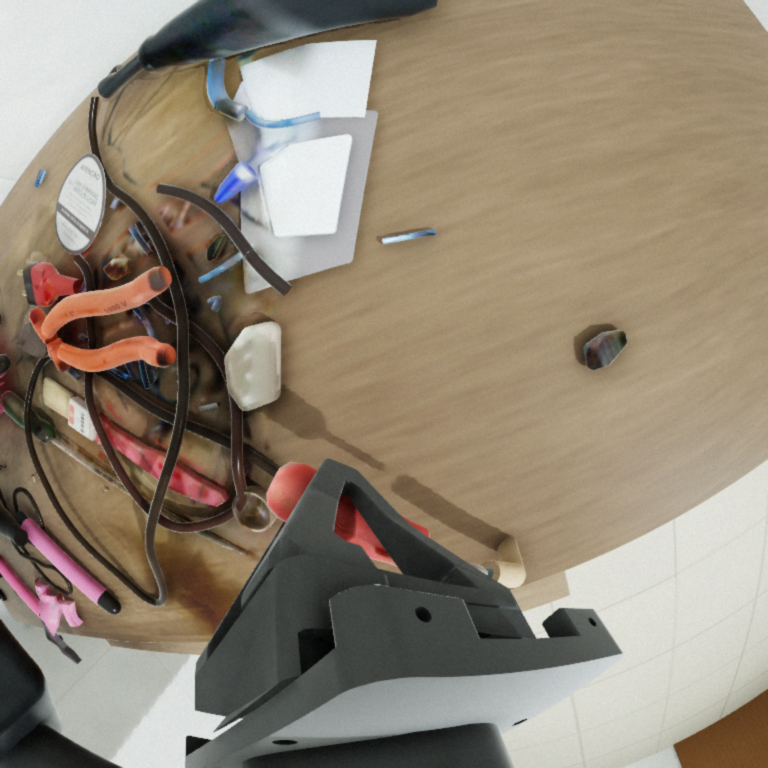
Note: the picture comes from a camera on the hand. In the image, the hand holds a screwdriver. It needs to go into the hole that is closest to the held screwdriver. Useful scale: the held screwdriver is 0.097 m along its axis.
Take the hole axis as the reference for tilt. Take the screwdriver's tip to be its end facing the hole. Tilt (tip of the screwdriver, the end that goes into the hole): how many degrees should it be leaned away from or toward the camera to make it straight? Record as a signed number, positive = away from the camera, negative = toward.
20°

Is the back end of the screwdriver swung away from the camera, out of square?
Yes

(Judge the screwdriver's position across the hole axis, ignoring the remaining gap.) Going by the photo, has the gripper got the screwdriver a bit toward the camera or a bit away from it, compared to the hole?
A bit toward the camera, 2.8 mm.

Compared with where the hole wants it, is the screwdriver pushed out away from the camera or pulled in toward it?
Pulled in

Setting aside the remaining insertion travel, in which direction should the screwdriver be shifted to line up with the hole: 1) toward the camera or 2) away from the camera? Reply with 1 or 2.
2

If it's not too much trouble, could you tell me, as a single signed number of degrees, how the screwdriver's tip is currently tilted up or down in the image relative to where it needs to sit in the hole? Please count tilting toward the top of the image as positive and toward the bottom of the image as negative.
-12°

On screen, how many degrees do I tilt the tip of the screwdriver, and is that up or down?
12°, up
